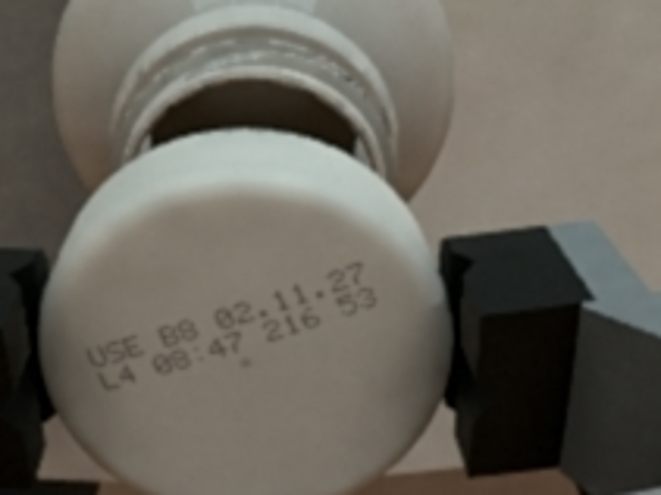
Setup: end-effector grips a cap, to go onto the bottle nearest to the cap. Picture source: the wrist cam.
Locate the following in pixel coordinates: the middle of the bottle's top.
[252, 195]
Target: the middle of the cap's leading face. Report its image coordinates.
[246, 306]
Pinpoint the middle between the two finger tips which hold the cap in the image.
[245, 302]
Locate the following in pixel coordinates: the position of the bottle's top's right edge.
[387, 195]
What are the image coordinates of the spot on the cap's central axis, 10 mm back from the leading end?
[245, 352]
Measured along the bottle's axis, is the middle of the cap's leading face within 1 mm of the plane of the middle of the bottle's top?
No
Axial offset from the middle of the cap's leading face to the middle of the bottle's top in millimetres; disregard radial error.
23.3 mm
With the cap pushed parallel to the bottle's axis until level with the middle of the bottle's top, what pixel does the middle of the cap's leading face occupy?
[248, 208]
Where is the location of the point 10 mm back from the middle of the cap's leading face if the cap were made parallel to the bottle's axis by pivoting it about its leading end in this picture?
[245, 361]
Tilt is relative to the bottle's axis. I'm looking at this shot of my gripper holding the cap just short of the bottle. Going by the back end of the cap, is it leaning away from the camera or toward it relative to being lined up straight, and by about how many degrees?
Toward the camera, 5.8°
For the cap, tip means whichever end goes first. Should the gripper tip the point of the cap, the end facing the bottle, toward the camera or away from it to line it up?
Toward the camera
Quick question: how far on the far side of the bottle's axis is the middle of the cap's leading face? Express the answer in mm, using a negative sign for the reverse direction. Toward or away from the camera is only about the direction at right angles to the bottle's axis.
1.9
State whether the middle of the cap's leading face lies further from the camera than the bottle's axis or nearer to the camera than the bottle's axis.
Further
